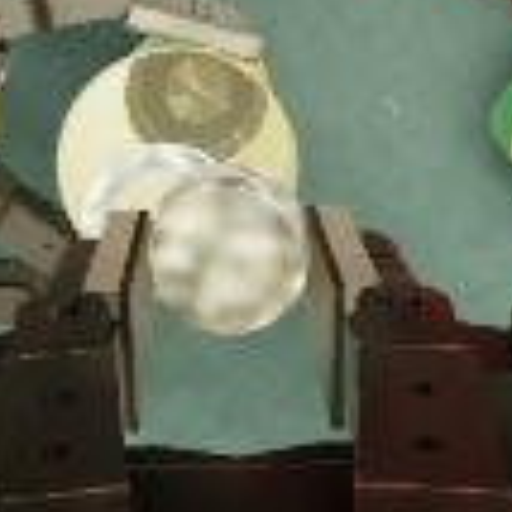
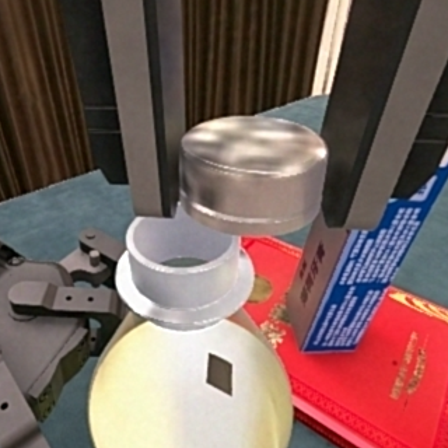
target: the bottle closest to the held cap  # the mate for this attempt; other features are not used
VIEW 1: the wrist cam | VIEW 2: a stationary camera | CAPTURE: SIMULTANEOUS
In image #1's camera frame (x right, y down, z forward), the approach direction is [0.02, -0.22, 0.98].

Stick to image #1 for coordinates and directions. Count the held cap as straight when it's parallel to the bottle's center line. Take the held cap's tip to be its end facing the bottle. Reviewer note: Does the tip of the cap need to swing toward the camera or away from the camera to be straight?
The tip needs to swing 2° toward the camera.
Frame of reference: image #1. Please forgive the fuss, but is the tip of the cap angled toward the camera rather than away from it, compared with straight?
No
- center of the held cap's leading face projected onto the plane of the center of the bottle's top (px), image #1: (227, 225)
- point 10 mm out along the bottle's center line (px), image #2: (181, 193)
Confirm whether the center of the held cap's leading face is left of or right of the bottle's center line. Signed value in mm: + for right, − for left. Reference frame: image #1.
13
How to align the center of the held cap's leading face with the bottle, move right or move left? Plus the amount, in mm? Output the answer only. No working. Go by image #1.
left, 13 mm
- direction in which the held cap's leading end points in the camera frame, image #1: [0.02, -0.19, 0.98]
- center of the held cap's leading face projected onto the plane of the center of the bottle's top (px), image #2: (244, 229)
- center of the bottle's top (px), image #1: (158, 237)
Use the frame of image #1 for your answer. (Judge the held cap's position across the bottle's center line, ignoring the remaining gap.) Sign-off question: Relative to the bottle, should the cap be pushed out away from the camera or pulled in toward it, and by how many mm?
Out away from the camera, 4 mm
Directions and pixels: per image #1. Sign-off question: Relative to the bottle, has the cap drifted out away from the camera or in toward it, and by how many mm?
In toward the camera, 4 mm
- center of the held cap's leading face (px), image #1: (228, 238)
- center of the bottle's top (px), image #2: (182, 232)
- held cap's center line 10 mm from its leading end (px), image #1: (228, 254)
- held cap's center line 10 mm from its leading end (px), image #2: (251, 150)
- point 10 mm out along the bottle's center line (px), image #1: (154, 254)
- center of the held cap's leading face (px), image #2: (247, 196)
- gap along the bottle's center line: 9 mm
